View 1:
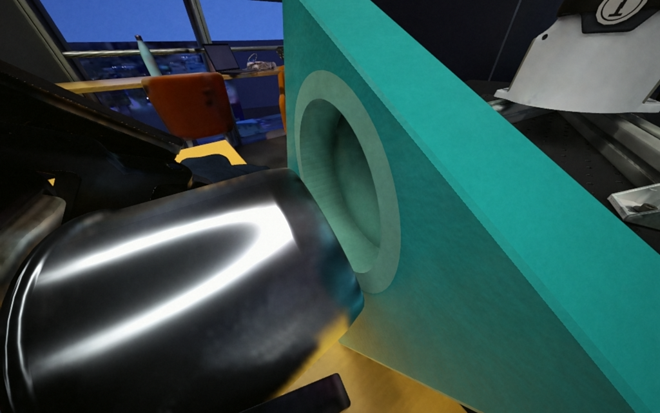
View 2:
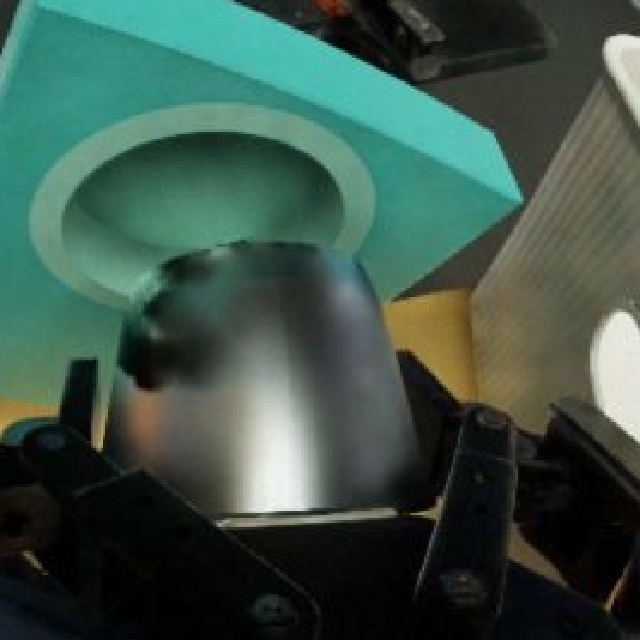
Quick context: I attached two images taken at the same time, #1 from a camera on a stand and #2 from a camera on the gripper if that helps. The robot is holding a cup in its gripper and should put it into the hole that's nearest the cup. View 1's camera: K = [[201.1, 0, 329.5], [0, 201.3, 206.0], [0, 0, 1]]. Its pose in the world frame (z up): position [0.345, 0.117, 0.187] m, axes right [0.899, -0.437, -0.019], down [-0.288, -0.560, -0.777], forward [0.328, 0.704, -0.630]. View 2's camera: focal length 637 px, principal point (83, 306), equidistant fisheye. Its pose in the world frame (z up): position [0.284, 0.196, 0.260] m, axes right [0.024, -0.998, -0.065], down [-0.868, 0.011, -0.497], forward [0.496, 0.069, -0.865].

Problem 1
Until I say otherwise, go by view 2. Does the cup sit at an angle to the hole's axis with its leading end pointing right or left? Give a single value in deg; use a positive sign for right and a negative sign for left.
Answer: 2

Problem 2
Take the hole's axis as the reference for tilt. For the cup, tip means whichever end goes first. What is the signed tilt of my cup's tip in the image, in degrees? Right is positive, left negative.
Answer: 2°

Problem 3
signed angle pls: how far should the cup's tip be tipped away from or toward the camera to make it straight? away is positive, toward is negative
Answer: +13°

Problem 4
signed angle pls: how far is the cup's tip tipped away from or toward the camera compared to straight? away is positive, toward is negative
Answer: -13°

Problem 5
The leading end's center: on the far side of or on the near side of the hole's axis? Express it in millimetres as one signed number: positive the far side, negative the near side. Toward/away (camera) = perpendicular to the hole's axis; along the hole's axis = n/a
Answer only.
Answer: 12.1

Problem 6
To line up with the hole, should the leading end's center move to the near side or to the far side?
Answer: near side
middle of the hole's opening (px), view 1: (328, 192)
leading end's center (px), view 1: (324, 234)
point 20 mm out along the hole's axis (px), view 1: (280, 206)
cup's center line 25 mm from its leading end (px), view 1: (264, 268)
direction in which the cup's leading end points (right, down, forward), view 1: [0.87, -0.46, 0.18]
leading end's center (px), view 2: (249, 282)
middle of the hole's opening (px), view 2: (204, 233)
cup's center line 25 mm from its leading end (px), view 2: (255, 384)
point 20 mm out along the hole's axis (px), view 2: (211, 307)
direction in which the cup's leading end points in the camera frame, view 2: [0.00, -0.96, 0.28]
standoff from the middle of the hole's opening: 7.4 mm
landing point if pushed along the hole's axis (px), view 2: (245, 257)
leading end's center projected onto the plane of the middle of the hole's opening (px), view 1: (341, 227)
